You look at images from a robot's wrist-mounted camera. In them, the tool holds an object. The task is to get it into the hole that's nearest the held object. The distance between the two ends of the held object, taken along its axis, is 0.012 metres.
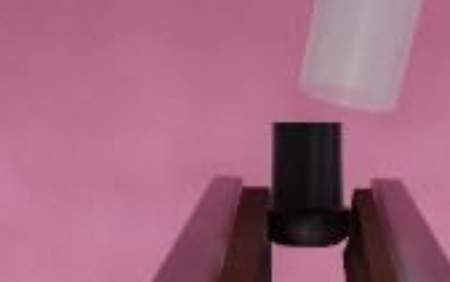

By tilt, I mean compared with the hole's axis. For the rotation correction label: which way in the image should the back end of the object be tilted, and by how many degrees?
Left, 12.4°
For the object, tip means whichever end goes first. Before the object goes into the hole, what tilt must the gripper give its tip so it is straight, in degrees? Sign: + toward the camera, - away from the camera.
+13.8°
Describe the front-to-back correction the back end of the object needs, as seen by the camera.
Leaning away from the camera
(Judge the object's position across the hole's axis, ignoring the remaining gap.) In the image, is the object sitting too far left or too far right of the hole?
Left
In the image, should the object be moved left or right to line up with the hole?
Right
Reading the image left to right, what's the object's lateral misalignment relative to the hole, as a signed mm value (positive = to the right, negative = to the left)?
-3 mm
